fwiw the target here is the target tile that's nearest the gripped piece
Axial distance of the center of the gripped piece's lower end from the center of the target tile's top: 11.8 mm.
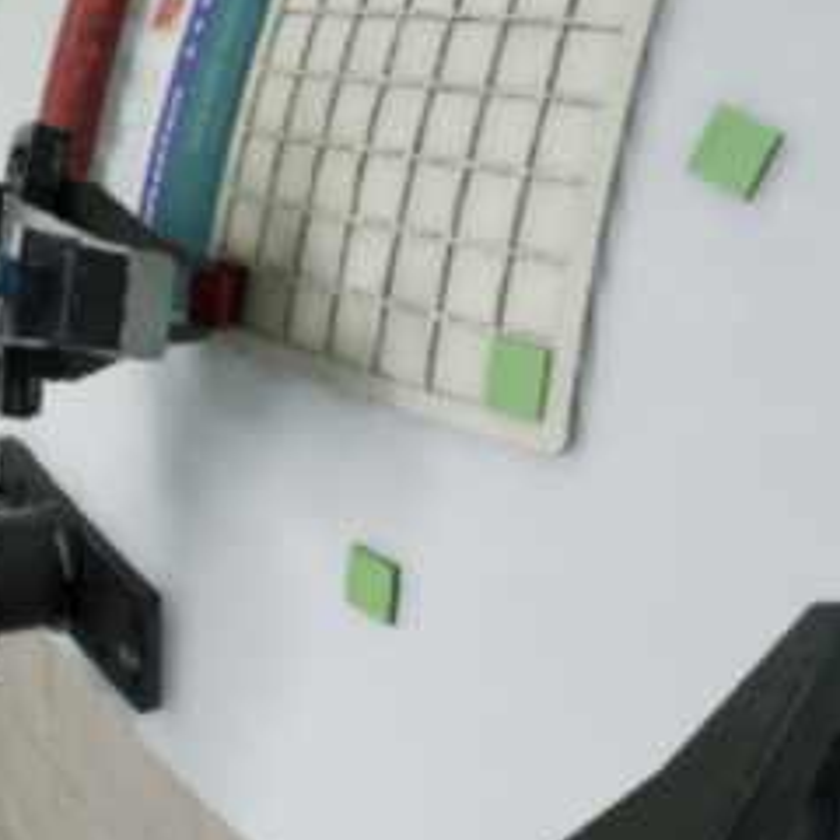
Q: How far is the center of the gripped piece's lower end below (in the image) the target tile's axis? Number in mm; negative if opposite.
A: 4
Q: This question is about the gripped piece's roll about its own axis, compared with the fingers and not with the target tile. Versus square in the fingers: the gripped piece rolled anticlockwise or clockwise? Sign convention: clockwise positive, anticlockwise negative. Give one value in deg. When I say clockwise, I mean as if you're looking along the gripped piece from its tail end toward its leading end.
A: -2
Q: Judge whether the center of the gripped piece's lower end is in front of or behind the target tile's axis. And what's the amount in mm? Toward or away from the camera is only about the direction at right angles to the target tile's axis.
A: Hard to tell from this view: somewhere between 11 mm in front and 1 mm behind. A closer look or another angle would help.
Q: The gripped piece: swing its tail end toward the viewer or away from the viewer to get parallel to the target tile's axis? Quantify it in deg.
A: 2° away
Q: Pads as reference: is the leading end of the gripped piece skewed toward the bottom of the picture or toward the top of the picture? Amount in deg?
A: Can't tell exactly from this view: somewhere between 38° up and 26° down. I'd look again from closer, or from another side.
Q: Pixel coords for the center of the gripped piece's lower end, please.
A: [212, 300]
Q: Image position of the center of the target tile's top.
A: [224, 292]
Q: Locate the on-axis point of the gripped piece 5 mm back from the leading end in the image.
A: [204, 299]
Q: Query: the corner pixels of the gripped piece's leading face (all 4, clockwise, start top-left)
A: [199, 268], [232, 272], [227, 333], [194, 327]
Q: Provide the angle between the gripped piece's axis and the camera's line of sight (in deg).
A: 51
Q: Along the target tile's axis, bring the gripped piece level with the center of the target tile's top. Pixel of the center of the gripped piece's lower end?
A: [232, 302]
